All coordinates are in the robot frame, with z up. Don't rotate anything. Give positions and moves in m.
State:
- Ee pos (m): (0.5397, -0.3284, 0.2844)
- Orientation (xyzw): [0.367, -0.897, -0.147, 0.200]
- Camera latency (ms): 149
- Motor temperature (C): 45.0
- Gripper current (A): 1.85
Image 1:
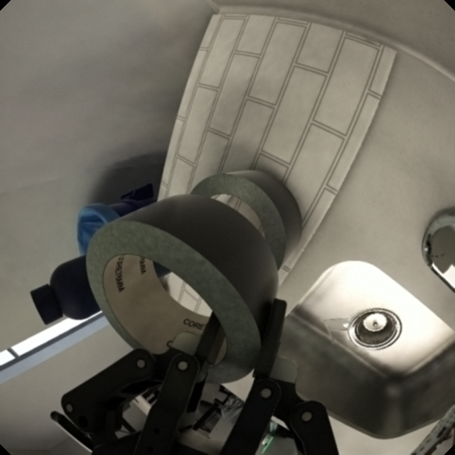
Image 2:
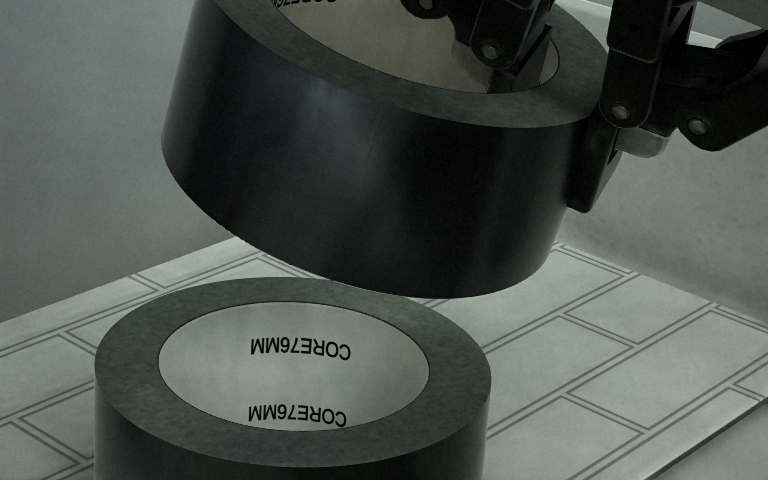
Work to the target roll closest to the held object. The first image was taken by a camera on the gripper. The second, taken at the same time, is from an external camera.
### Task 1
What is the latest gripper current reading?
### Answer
1.85 A
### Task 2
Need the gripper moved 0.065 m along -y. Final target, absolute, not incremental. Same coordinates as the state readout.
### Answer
(0.5397, -0.3934, 0.2844)
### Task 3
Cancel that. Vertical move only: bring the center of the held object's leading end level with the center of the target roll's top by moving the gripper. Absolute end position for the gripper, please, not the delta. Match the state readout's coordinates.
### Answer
(0.5397, -0.3284, 0.2235)
